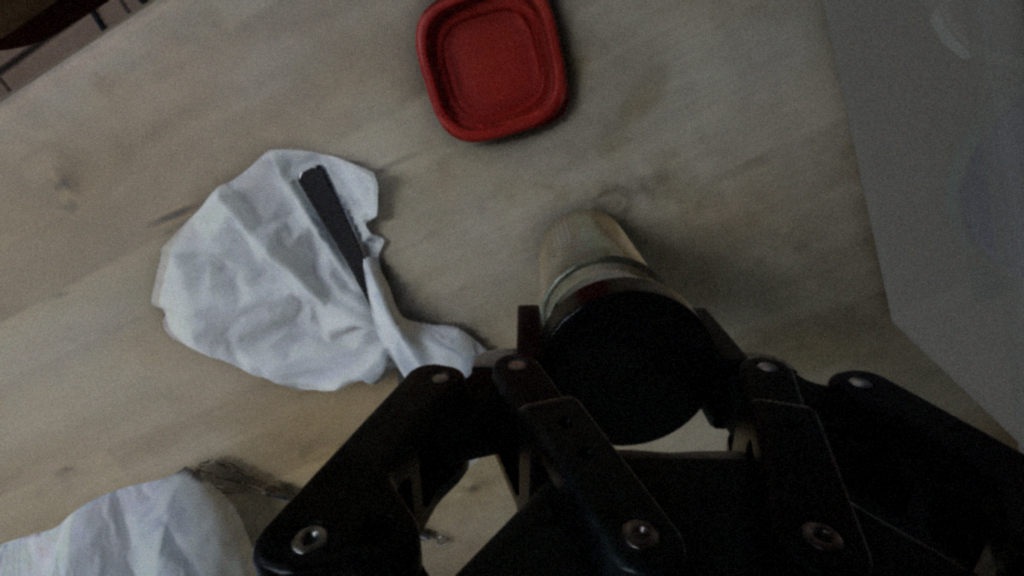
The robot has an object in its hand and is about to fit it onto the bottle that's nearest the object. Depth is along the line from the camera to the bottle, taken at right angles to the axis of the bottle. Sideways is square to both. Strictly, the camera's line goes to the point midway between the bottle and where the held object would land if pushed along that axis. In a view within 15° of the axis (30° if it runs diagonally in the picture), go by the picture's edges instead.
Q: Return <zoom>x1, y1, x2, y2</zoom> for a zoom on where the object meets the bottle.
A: <zoom>460, 160, 730, 430</zoom>
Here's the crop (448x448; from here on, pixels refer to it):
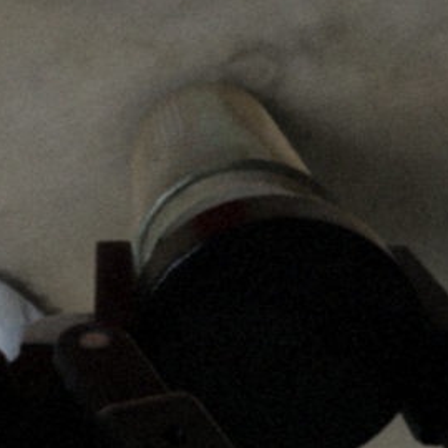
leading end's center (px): (265, 322)
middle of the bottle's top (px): (249, 285)
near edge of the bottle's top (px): (217, 192)
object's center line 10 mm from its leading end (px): (275, 351)
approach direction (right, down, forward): [0.04, -0.35, 0.93]
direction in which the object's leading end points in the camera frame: [0.03, -0.36, 0.93]
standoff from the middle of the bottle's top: 28.0 mm
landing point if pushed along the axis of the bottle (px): (243, 259)

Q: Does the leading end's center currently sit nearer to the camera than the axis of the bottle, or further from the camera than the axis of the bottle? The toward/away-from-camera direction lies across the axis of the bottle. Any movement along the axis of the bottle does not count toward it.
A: nearer

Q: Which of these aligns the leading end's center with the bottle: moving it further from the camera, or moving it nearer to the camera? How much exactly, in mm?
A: further, 6.2 mm
